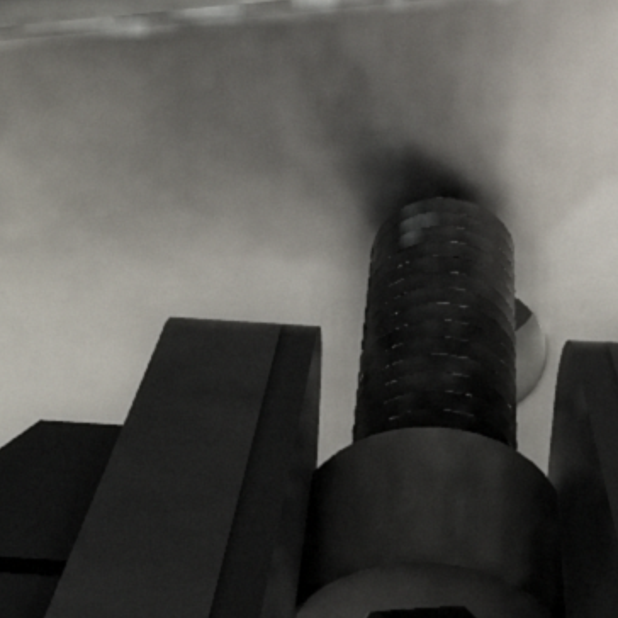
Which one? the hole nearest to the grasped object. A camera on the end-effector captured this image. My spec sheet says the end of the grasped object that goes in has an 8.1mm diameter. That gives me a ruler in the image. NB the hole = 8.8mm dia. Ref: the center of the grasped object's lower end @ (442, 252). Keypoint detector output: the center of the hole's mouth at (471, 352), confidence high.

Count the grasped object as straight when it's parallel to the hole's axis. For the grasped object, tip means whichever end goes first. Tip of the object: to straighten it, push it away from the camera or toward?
Away
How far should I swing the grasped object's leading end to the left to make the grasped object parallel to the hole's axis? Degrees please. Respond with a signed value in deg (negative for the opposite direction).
-1
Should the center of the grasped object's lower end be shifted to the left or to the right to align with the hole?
right
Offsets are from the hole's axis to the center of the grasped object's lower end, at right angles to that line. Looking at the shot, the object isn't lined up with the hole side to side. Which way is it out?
Left
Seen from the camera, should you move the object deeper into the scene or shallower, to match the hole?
Deeper
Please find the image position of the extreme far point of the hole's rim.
(467, 417)
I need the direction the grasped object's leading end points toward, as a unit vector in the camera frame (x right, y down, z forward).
[0.02, -0.55, 0.84]
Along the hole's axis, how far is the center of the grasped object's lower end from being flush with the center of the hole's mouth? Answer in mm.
2 mm
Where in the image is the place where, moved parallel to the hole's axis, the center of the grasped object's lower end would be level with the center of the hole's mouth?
(443, 235)
